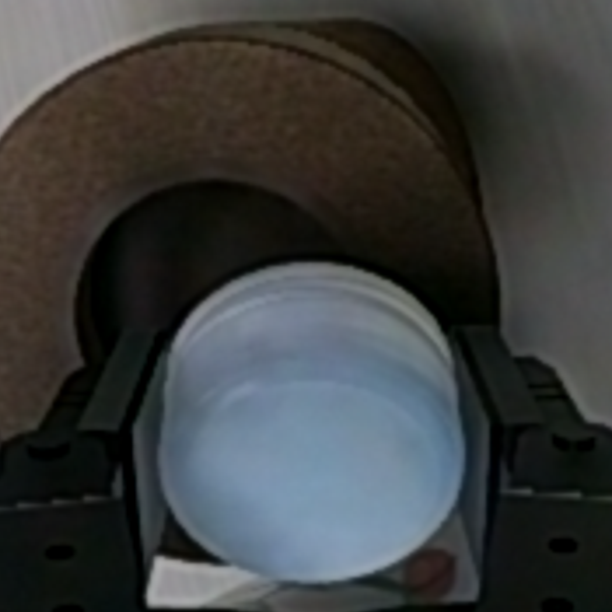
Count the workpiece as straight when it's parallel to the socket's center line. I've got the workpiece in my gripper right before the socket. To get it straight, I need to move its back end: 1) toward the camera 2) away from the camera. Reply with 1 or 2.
1
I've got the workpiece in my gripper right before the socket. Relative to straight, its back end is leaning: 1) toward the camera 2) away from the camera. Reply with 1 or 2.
2
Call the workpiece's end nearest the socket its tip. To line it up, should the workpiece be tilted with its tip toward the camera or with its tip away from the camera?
Tilt it 12.8° with its tip away from the camera.
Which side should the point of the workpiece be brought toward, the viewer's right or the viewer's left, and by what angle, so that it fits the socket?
The viewer's right, 3.4°
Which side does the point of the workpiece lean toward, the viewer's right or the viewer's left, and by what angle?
The viewer's left, 3.4°
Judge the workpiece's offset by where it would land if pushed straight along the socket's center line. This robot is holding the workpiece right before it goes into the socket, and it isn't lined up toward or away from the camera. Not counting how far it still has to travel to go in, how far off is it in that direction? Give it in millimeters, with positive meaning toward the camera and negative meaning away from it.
-4.5 mm
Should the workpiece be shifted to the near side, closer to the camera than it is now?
Yes
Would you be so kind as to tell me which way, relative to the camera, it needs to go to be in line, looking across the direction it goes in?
Toward the camera
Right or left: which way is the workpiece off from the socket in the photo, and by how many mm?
Right, 14.7 mm
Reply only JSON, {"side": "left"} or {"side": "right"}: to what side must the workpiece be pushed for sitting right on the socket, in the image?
{"side": "left"}
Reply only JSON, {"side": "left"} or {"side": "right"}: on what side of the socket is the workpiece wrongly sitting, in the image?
{"side": "right"}
